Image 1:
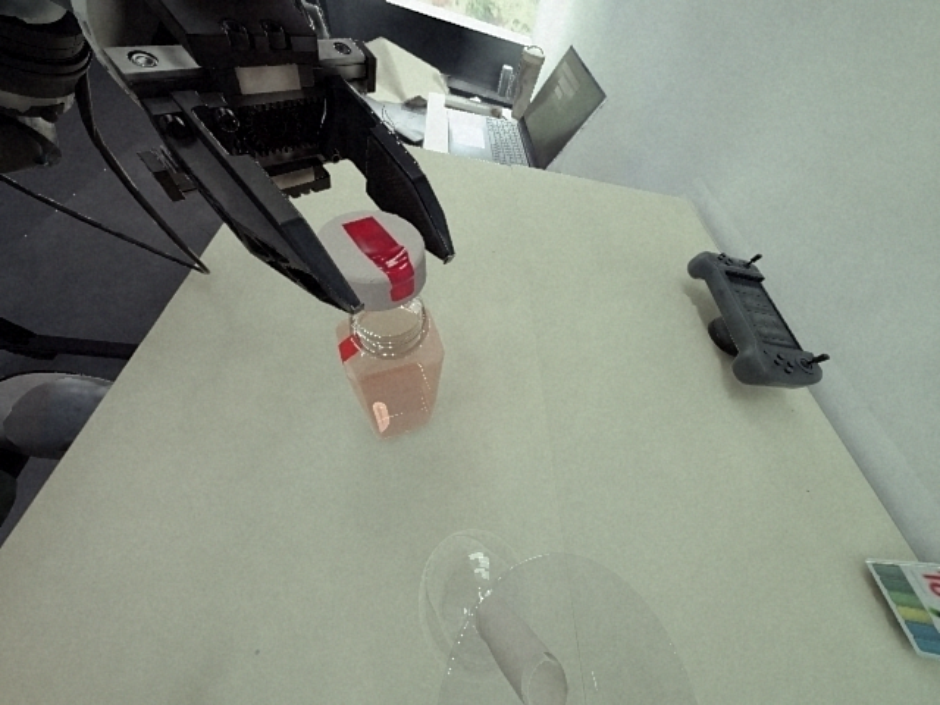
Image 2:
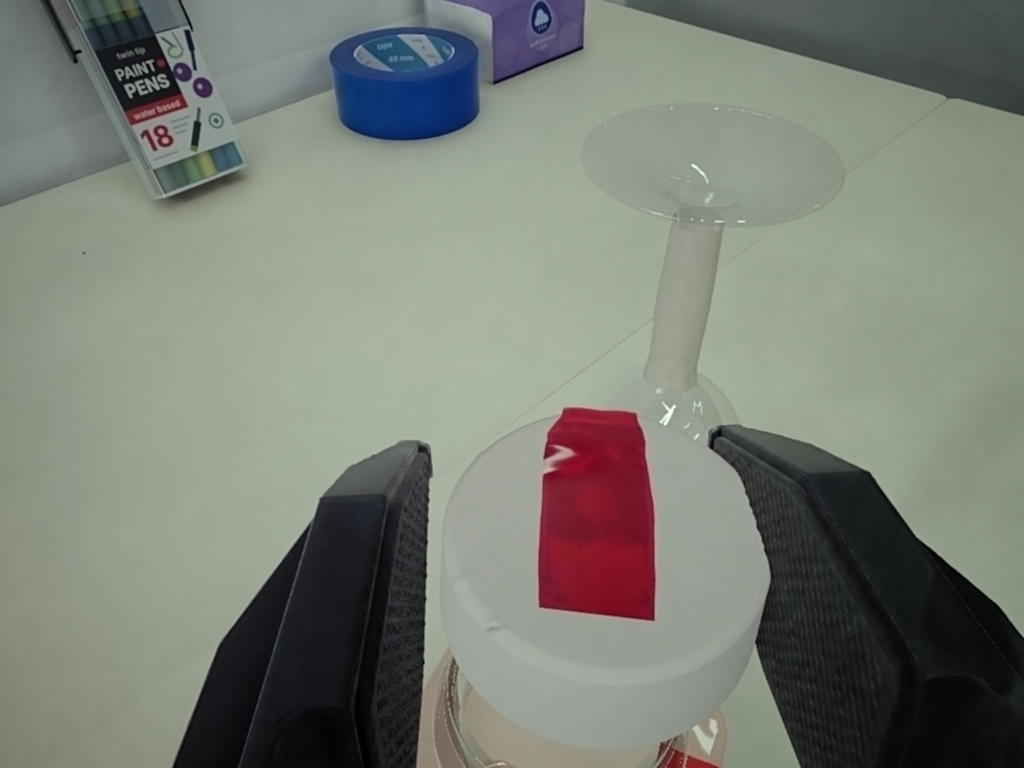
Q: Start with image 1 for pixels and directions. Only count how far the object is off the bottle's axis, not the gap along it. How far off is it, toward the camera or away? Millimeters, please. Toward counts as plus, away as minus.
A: +1.0 mm

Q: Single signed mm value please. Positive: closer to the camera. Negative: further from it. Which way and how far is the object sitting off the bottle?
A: 1.0

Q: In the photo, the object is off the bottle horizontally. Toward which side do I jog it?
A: The right side
